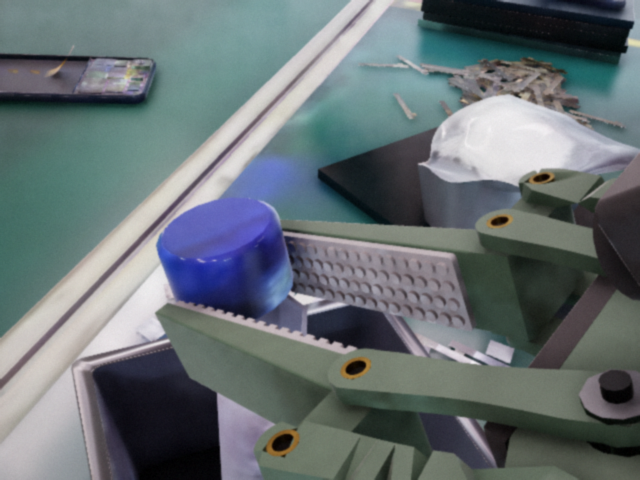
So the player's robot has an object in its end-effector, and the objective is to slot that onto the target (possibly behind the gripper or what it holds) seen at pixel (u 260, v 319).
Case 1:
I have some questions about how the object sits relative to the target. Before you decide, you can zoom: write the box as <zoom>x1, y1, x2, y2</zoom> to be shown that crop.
<zoom>100, 150, 330, 380</zoom>
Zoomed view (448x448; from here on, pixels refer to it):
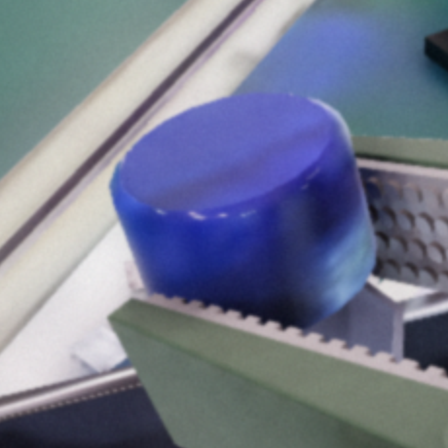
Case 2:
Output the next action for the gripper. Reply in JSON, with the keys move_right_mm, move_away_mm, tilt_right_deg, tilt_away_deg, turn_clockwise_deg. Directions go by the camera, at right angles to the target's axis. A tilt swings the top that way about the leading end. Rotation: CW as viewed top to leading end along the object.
{"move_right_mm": 6.9, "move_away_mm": -8.8, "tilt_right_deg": 13, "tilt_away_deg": -5, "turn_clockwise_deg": 0}
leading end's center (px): (263,270)
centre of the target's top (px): (311,330)
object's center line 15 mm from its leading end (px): (238,186)
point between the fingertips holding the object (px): (275,286)
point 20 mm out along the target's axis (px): (311,223)
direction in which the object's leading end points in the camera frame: [0.18, 0.83, 0.53]
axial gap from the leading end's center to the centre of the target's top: 4 mm
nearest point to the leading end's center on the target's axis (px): (311,309)
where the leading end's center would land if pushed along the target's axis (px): (264,291)
